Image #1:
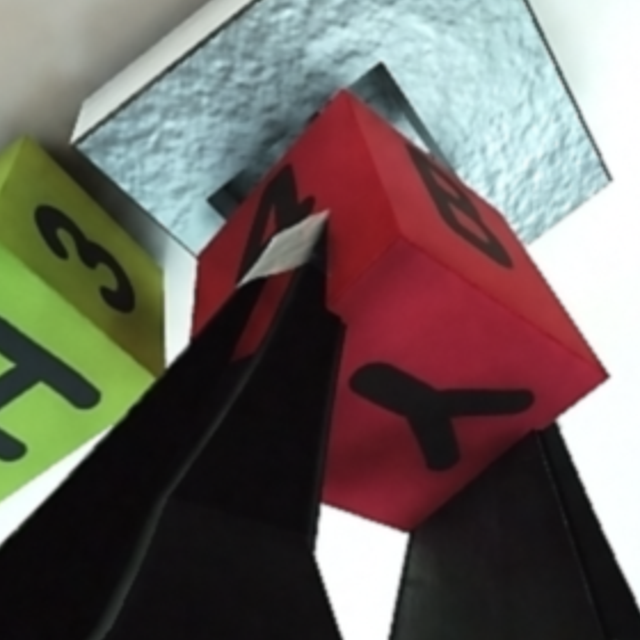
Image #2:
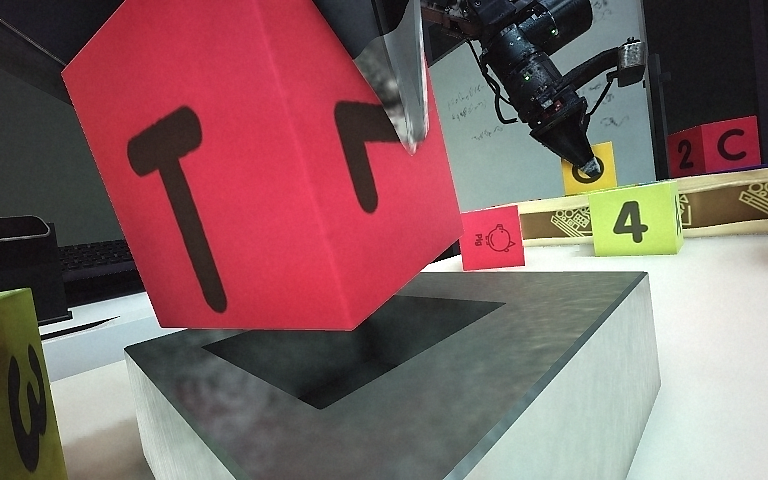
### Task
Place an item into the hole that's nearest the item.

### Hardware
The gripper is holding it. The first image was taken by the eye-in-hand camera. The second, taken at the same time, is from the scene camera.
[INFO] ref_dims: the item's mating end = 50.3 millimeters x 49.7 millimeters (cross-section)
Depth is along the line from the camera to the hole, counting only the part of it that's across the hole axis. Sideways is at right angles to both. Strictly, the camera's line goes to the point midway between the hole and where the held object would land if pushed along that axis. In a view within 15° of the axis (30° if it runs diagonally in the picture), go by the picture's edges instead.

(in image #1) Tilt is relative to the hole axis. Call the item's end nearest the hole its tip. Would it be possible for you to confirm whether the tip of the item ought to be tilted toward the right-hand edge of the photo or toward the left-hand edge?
It ought to be tilted toward the left-hand edge.

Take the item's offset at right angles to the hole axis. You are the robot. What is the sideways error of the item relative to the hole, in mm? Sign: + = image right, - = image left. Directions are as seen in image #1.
-3.5 mm

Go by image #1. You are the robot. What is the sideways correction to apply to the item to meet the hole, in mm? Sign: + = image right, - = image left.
+3.5 mm

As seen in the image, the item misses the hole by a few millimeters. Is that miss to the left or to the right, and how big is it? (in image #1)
To the left, 3.5 mm

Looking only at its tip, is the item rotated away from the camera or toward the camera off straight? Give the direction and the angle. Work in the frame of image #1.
Toward the camera, 2°

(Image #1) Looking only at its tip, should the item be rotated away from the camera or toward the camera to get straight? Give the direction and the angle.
Away from the camera, 2°

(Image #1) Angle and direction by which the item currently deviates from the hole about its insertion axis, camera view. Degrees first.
15° counterclockwise

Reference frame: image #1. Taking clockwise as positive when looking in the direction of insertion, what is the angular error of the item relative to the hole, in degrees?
-15°
